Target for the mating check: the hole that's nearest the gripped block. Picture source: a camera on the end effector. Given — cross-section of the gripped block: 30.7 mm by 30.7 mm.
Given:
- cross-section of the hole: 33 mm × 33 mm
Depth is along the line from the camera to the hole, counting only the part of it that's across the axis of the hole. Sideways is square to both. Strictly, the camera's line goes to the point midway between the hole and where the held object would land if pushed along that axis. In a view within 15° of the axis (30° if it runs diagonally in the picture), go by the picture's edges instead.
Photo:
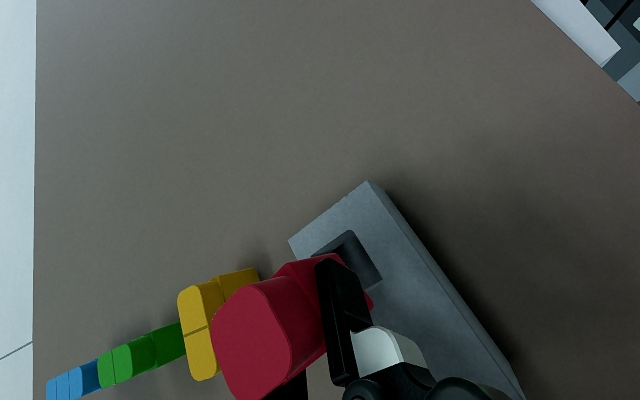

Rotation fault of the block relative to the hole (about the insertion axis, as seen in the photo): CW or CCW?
CCW
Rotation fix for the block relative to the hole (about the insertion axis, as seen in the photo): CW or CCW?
CW
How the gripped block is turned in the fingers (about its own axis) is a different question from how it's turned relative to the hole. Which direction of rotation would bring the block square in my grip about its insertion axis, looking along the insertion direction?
Clockwise
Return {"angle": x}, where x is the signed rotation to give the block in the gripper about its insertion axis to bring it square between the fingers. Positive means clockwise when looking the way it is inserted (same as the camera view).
{"angle": 9}
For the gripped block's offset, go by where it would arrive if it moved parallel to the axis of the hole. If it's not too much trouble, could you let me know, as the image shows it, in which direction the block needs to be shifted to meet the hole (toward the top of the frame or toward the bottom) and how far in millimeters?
Toward the top of the frame, 9.5 mm
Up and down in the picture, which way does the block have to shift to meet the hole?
Up
